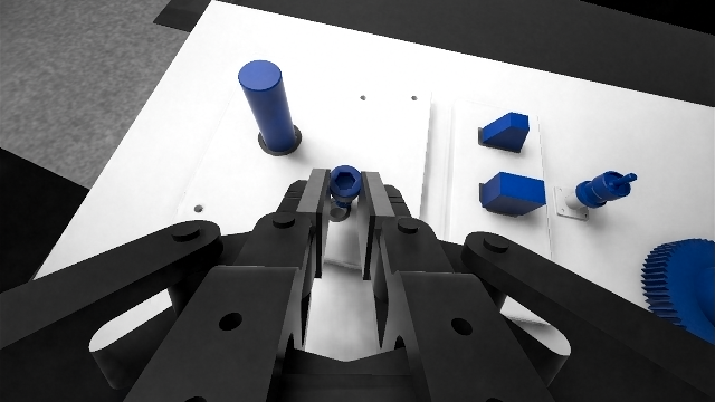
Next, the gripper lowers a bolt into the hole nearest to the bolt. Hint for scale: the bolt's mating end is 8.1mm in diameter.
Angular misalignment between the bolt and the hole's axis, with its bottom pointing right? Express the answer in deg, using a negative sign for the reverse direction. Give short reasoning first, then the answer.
Bottom at [343, 200]
20 mm back along its center line: [344, 187]
If it were straight, that would be at [345, 181]
The difference has a component of 0.3 px left
At about 2.5 px/mm, that's 0.3 / 2.5 = 0.1 mm
Its upper end leans asin(0.1 / 20) = 0° that way
Final answer: 0
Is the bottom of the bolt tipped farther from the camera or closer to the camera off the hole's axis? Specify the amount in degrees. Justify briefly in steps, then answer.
If it were straight, the bolt would be seen about 22° from end-on
It's seen about 15° from end-on
Its upper end leans 22 - 15 = 7° closer to the camera, so its bottom points farther from the camera
Final answer: farther, 7 degrees
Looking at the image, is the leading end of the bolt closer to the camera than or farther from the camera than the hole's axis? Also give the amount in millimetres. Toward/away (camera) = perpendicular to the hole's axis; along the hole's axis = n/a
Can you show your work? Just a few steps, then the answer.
Bottom at [343, 200], hole at [337, 209]
Gap along the axis ≈ 1.9 mm
Pushed straight in, it lands at [343, 201]
Its miss has a component of 8.1 px farther from the camera
Scale that way ≈ 1.97 px/mm
Offset = 8.1 / 1.97 = 4.1 mm
Final answer: farther, 4.1 mm
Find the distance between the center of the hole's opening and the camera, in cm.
12.4 cm
